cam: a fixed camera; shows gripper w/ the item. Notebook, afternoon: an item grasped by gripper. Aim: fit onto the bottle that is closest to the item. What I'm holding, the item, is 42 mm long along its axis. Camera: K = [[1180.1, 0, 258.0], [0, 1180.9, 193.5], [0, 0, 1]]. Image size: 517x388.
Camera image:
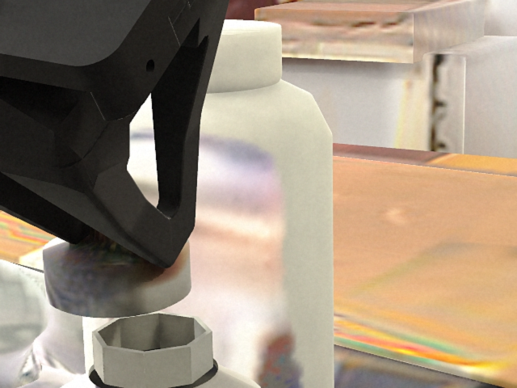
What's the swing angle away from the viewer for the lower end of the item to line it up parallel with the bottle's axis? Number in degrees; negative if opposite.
-2
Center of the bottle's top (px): (151, 331)
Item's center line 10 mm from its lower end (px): (116, 256)
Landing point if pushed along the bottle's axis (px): (121, 338)
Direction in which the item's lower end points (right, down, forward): [0.03, 0.96, 0.27]
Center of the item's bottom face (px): (119, 293)
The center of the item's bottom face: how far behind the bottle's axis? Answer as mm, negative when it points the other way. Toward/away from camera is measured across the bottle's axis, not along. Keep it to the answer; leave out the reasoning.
-3.9
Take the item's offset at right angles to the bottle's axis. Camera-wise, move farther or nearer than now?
Farther
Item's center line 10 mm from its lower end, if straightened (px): (117, 255)
